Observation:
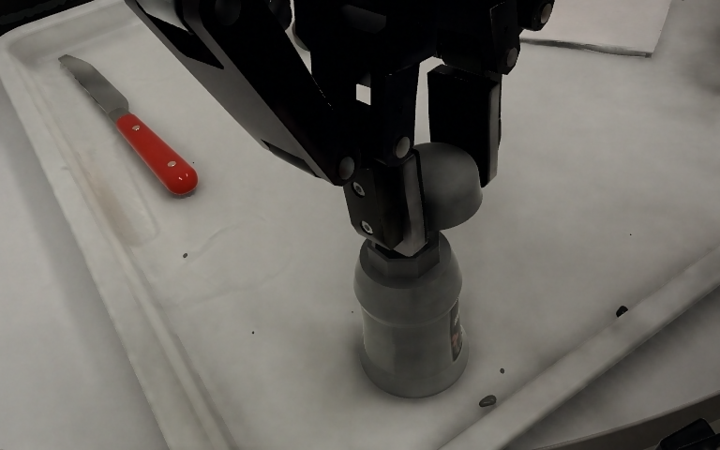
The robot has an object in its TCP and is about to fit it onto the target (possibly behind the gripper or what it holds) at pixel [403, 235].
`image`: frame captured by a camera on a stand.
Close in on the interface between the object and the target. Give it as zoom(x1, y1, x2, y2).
zoom(320, 140, 550, 370)
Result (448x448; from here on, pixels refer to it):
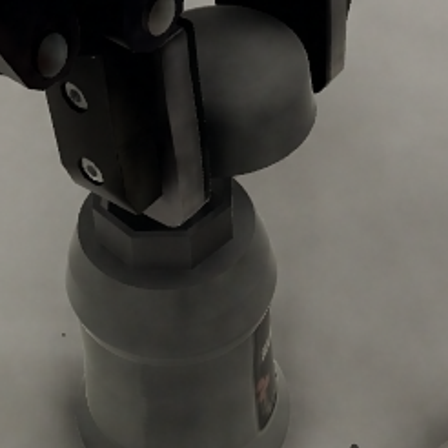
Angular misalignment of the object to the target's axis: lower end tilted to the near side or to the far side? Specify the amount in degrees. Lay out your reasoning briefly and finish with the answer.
If it were straight, the object would be seen about 47° from end-on
It's seen about 49° from end-on
Its top leans 49 - 47 = 2° to the far side, so its lower end points to the near side
Answer: 2° to the near side
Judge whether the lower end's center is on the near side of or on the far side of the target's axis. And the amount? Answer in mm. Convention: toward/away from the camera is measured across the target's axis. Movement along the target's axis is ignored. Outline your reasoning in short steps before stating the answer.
Lower end at [218, 110], target at [162, 185]
Gap along the axis ≈ 15.0 mm
Pushed straight on, it lands at [221, 175]
Its miss has a component of 7.0 px to the far side
Scale that way ≈ 4.22 px/mm
Offset = 7.0 / 4.22 = 1.7 mm
Answer: 1.7 mm to the far side
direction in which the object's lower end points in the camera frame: [0.14, 0.72, 0.68]
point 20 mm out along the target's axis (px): [154, 98]
